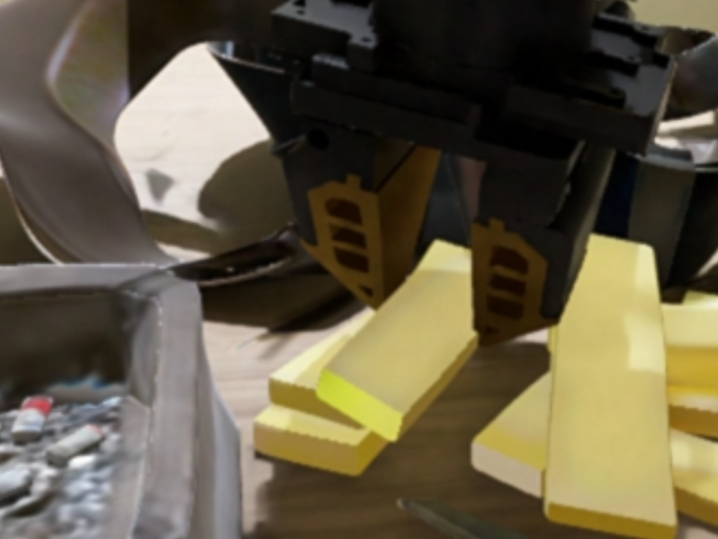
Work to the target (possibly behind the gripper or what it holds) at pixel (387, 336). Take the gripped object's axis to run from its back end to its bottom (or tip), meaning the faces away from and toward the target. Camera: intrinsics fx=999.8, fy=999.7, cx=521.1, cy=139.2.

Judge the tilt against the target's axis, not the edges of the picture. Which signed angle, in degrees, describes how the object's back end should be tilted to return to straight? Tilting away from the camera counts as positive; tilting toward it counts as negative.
+6°

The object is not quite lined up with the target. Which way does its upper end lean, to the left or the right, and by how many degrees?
To the right, 8°

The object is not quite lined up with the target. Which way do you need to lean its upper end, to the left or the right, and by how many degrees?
To the left, 8°

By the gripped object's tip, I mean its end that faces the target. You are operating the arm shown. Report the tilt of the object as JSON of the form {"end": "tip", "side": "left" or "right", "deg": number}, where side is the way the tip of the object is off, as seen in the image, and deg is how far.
{"end": "tip", "side": "left", "deg": 8}

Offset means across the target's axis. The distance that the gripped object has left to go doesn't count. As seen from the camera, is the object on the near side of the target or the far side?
near

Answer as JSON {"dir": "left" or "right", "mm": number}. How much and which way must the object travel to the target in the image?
{"dir": "left", "mm": 10.7}
